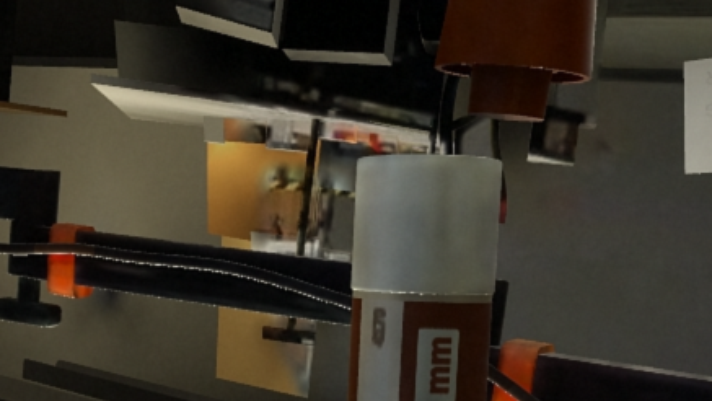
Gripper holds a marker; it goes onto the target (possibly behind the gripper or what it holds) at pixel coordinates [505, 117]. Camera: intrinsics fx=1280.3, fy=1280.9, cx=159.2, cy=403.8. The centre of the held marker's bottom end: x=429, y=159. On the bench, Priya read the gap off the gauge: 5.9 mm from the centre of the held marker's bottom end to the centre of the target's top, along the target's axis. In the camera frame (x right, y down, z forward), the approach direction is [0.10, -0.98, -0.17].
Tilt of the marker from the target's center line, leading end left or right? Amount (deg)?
left, 5°

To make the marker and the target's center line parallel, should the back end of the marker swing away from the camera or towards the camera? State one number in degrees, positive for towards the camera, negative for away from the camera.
-2

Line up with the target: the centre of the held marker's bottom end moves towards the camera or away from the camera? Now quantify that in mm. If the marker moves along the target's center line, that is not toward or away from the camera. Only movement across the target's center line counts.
Hard to tell from this view: somewhere between 5 mm towards and 6 mm away. A closer look or another angle would help.

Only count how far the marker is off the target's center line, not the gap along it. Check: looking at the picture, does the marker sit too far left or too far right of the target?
Too far left

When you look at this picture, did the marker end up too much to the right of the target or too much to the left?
left
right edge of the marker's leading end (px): x=502, y=160
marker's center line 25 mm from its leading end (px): x=418, y=358
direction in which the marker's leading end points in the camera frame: [0.03, -0.99, -0.12]
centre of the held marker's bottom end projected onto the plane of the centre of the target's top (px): x=435, y=111
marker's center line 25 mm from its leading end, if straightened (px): x=403, y=356
